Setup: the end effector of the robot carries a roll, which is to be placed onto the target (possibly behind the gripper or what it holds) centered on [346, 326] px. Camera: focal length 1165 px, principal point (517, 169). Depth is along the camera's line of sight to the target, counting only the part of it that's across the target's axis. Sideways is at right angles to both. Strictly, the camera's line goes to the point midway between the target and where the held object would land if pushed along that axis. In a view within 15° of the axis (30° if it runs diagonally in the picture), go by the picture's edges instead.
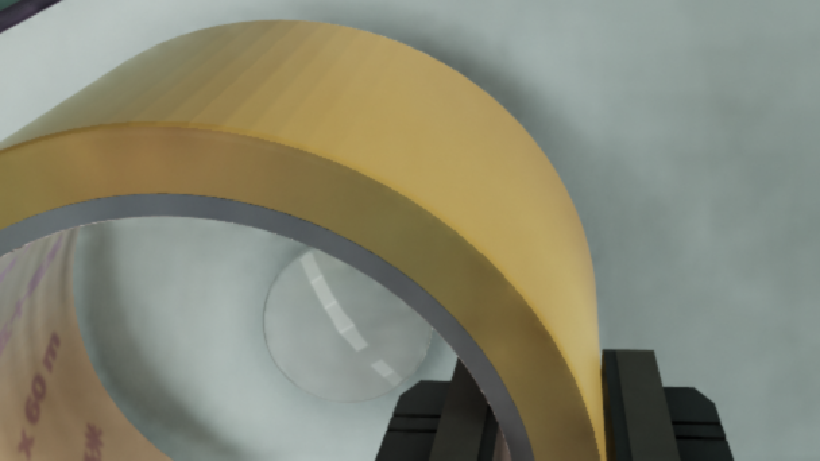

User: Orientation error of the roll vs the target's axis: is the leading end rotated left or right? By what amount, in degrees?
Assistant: Right, 2°
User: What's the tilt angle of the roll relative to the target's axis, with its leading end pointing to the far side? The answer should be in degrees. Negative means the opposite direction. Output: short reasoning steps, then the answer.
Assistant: If it were straight, the roll would be seen about 16° from end-on
It's seen about 28° from end-on
Its tail end leans 28 - 16 = 12° to the far side, so its leading end points to the near side
=> -12
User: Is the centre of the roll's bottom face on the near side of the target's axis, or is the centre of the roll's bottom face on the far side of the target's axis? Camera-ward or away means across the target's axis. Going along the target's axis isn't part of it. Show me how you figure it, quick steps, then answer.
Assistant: Leading end at (302, 308), target at (346, 326)
Gap along the axis ≈ 10.7 mm
Pushed straight on, it lands at (309, 292)
Its miss has a component of 19.6 px to the near side
Scale that way ≈ 5.71 px/mm
Offset = 19.6 / 5.71 = 3.4 mm
=> Near side
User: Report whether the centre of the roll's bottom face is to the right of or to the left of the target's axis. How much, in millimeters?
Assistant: Left, 7.9 mm
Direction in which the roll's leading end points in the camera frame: [0.04, -0.32, 0.95]
